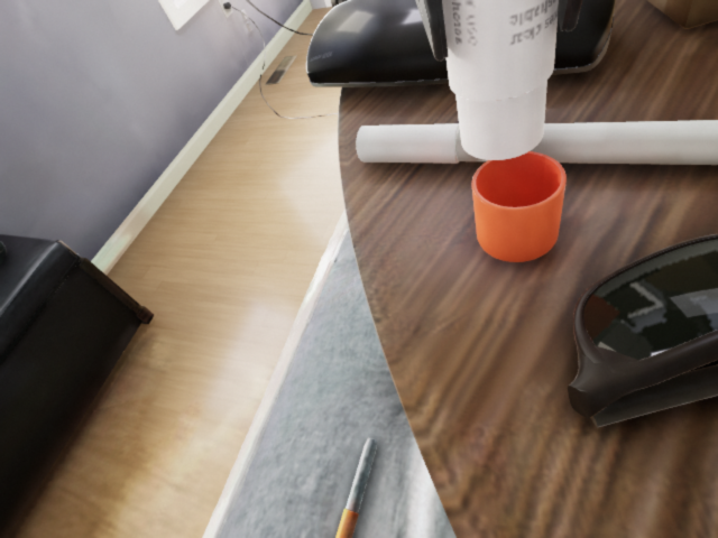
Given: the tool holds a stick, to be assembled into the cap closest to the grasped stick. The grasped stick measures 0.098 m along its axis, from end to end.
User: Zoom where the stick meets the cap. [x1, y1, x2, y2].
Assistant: [290, 0, 640, 350]
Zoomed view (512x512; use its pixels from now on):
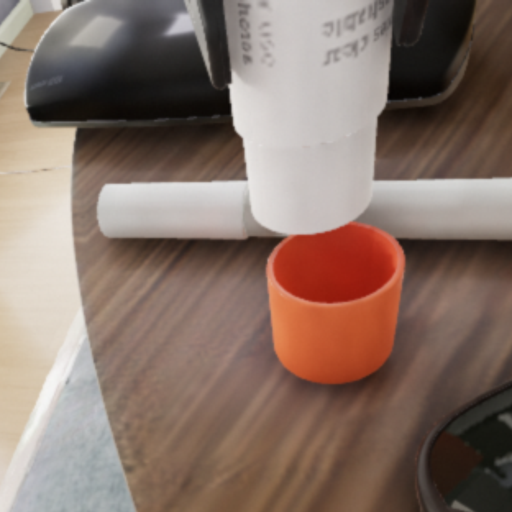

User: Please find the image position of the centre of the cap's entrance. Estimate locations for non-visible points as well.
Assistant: (333, 261)

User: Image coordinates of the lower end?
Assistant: (309, 198)

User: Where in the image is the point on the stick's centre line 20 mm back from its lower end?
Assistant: (307, 104)

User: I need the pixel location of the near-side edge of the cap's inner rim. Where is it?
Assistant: (334, 303)

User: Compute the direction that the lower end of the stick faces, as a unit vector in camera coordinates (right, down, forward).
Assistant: [0.27, 0.63, 0.73]

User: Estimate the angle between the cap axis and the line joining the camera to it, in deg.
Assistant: 49

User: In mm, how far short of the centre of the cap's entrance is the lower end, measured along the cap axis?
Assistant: 9.2 mm

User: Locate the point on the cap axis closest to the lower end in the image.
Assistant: (334, 225)

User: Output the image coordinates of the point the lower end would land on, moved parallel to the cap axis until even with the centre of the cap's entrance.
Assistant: (310, 234)

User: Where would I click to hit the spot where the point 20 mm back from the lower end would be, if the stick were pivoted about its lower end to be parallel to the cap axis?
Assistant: (308, 105)

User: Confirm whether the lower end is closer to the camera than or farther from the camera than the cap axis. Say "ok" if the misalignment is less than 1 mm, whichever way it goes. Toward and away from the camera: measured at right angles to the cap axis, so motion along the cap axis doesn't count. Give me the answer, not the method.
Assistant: farther

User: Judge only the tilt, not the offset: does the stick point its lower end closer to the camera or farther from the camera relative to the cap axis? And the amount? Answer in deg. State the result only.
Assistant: 1° closer
